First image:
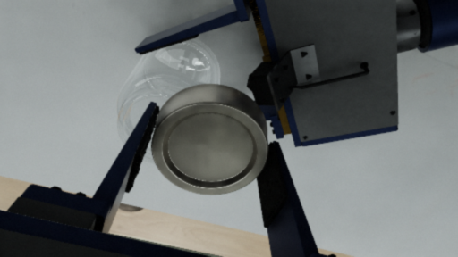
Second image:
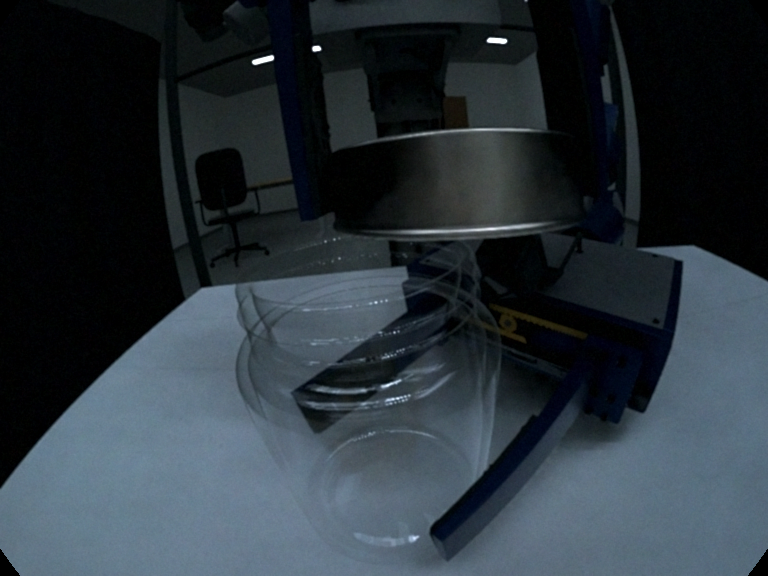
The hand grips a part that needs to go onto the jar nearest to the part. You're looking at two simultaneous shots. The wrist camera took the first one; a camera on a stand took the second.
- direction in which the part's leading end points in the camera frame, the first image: [-0.01, -0.54, 0.84]
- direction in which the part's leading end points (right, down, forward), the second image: [0.12, 0.93, 0.35]
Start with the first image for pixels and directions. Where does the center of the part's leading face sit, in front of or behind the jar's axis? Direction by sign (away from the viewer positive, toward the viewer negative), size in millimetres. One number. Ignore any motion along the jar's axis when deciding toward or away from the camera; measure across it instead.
-10.3
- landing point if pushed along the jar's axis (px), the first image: (211, 129)
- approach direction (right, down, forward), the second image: [0.10, 0.92, 0.37]
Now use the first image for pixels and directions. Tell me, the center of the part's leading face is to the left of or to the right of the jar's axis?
right
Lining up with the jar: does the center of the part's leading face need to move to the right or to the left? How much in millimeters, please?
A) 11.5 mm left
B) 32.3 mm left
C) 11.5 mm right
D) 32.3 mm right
B
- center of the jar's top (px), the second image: (353, 255)
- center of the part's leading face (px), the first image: (211, 134)
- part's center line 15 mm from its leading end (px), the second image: (455, 161)
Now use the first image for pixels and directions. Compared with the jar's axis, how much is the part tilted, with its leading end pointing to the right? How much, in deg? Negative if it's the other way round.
+0.7
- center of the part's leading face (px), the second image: (459, 212)
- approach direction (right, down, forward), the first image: [-0.01, -0.57, 0.82]
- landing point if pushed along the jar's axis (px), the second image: (460, 232)
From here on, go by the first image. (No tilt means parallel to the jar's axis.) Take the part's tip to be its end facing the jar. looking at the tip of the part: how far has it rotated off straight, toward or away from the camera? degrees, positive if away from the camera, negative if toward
+1.6°
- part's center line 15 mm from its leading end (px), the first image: (210, 148)
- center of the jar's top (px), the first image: (162, 133)
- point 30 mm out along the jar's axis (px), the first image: (153, 162)
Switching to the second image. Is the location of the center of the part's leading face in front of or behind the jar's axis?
behind
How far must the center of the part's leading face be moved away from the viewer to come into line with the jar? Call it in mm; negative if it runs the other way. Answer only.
-16.2
